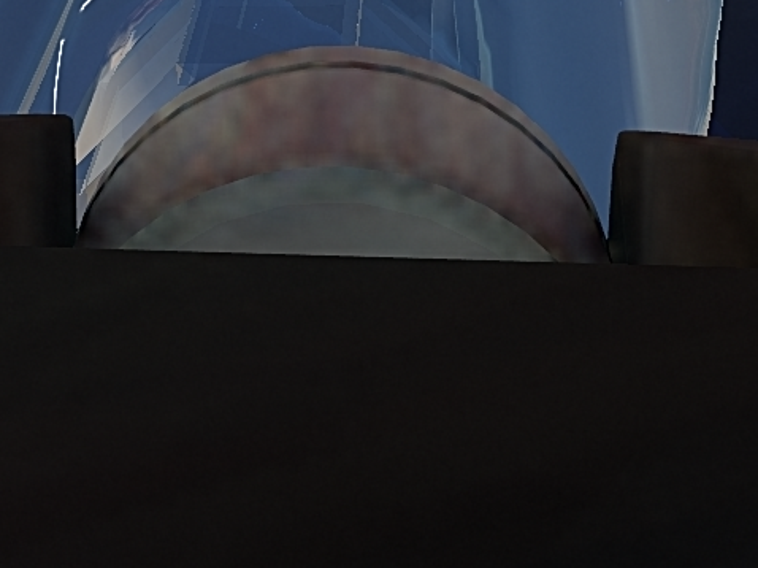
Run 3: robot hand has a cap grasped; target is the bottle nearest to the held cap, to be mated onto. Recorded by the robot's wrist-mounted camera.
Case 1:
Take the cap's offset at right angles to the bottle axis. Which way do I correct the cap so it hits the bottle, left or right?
left

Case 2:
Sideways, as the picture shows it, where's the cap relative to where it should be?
Too far right

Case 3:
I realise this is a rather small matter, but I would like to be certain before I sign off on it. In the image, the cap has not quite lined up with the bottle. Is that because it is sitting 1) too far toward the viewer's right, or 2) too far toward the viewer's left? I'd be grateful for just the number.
1

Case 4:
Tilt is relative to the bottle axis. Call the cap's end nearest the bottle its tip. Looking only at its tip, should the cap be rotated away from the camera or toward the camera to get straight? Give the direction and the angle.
Toward the camera, 4°

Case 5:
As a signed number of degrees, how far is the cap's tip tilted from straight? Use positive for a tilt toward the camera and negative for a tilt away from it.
-4°

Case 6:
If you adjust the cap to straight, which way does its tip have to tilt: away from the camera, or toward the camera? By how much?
Toward the camera, 4 degrees

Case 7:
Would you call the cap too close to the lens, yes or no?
No

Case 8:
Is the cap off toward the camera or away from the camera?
away from the camera
